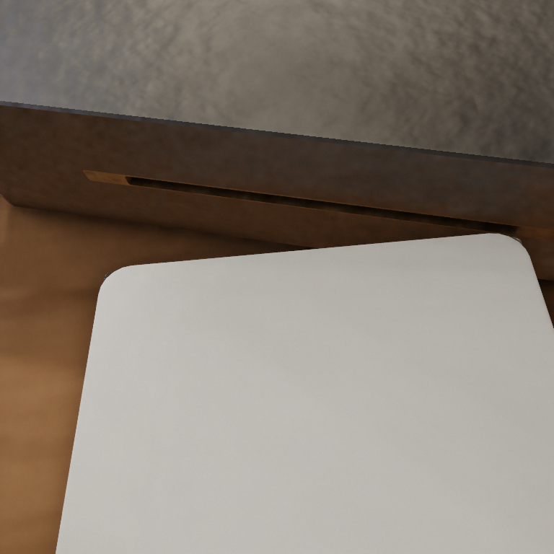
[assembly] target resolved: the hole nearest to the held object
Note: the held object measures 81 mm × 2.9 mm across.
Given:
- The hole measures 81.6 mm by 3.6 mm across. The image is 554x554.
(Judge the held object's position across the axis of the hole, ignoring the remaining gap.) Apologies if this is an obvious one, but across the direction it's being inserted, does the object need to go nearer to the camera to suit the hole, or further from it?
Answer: further
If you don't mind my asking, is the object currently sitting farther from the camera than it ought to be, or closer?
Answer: closer
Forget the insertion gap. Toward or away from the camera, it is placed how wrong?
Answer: Too much toward the camera
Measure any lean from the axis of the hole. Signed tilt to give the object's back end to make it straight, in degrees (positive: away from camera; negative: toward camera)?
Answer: +10°
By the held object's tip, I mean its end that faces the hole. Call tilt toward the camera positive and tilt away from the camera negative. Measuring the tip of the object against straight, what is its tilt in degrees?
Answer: -10°
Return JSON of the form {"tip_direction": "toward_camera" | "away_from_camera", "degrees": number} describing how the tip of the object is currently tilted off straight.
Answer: {"tip_direction": "away_from_camera", "degrees": 10}
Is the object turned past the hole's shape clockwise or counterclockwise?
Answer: counterclockwise
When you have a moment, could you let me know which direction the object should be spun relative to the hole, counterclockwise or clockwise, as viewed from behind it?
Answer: Clockwise
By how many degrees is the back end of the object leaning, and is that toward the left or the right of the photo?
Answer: 11°, toward the right.
